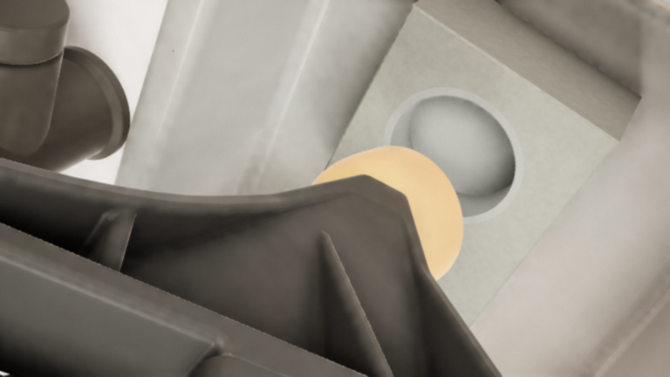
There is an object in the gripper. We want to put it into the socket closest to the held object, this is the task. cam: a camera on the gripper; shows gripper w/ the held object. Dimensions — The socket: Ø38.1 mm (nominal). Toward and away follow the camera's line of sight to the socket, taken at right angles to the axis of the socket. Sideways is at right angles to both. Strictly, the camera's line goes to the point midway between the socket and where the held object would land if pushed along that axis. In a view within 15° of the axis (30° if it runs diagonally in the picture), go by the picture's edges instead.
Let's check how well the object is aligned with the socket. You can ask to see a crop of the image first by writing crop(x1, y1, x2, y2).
crop(290, 10, 620, 340)
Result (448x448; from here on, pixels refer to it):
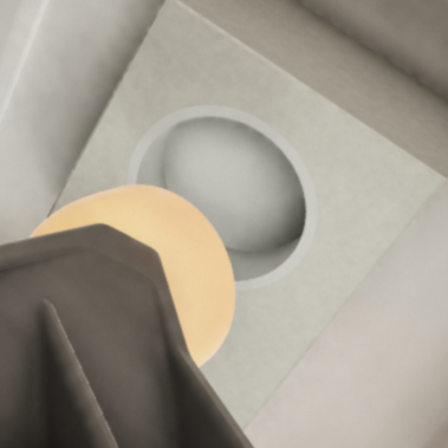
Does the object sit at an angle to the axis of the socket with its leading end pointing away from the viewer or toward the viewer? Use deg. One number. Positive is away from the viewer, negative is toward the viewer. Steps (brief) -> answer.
Leading end at (146, 280)
10 mm back along its center line: (119, 295)
If it were straight, that would be at (124, 304)
The difference has a component of 2.5 px toward the viewer
At about 4.45 px/mm, that's 2.5 / 4.45 = 0.6 mm
Its rear end leans asin(0.6 / 10) = 3° that way, so its leading end points away from the viewer
Answer: 3
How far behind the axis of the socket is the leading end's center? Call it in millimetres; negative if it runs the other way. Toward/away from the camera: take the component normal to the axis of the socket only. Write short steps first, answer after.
Leading end at (146, 280), socket at (217, 201)
Gap along the axis ≈ 37.7 mm
Pushed straight in, it lands at (216, 205)
Its miss has a component of 3.8 px away from the viewer
Scale that way ≈ 4.08 px/mm
Offset = 3.8 / 4.08 = 0.9 mm
Answer: 0.9
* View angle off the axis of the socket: 30°
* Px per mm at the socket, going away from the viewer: 4.1
